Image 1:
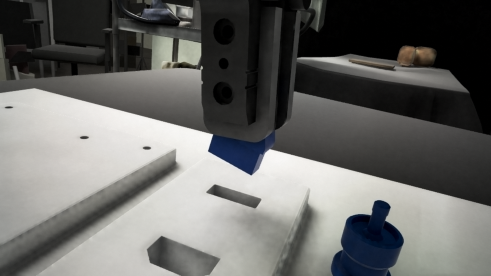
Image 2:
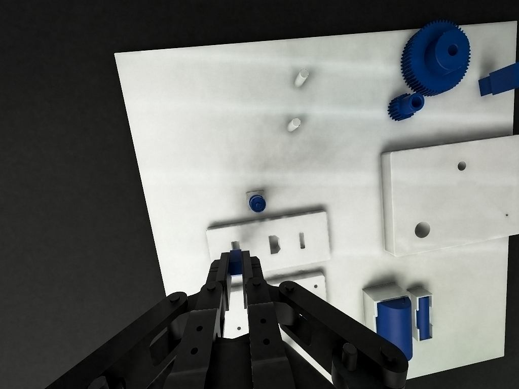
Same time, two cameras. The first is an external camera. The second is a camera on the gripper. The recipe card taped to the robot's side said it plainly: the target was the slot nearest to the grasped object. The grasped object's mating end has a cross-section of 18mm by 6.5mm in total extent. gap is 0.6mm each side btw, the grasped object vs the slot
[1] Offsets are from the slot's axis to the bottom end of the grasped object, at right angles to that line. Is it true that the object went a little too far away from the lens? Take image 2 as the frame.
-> Yes

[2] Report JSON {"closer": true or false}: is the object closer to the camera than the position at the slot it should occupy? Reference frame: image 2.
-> {"closer": false}

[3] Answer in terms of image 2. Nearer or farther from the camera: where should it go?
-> nearer

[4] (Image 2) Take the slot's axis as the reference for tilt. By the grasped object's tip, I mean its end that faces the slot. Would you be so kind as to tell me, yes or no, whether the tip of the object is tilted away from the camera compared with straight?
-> Yes

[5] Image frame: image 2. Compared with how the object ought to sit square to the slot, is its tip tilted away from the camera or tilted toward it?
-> Away from the camera

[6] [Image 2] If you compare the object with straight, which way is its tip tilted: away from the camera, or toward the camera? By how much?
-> Away from the camera, 12 degrees

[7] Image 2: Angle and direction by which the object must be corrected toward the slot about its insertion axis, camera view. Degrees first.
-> 4° counterclockwise

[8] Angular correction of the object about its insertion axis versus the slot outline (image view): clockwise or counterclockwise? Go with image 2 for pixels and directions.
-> counterclockwise
